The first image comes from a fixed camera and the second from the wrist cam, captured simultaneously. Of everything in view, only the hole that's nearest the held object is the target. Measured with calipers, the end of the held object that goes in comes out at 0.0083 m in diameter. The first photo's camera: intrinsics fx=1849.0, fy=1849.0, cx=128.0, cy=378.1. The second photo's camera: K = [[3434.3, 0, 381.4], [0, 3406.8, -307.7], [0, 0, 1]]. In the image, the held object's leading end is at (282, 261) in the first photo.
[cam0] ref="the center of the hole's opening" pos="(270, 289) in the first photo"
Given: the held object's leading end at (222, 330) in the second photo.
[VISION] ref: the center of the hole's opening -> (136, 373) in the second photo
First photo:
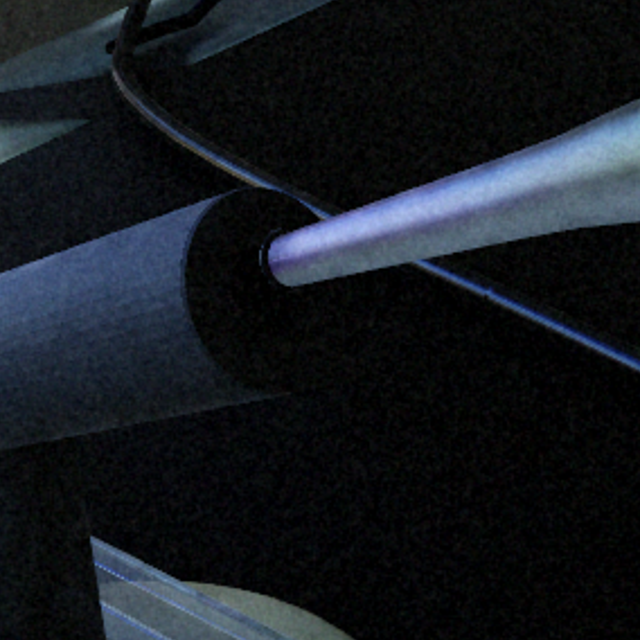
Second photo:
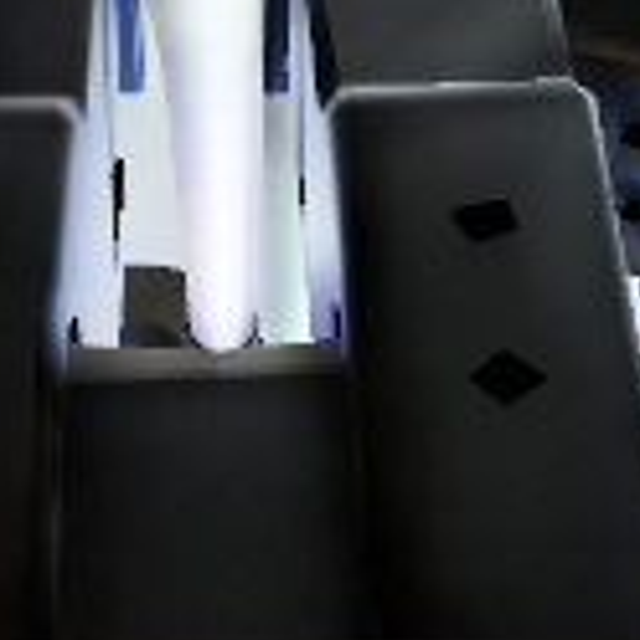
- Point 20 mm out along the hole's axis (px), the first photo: (398, 254)
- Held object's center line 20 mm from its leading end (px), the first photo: (428, 220)
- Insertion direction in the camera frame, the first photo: [-0.54, 0.13, 0.83]
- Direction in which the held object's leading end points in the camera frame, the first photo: [-0.58, 0.13, 0.81]
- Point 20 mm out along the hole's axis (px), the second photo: (136, 237)
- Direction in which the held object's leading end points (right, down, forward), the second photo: [-0.02, 0.69, 0.72]
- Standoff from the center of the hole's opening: 11.9 mm
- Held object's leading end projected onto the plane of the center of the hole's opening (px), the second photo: (220, 409)
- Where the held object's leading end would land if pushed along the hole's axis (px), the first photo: (210, 282)

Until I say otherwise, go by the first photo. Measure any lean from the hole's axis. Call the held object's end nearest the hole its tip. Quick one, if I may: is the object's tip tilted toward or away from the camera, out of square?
Toward

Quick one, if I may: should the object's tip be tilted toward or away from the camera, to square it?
Away

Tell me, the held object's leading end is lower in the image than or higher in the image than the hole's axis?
Higher

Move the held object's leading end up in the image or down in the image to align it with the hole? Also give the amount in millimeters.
2.4 mm down

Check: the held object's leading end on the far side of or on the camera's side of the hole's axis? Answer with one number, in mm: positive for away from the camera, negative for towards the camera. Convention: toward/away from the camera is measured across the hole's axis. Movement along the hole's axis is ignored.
-7.2

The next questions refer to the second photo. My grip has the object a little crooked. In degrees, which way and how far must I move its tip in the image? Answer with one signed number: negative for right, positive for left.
2°

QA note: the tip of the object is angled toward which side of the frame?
Right
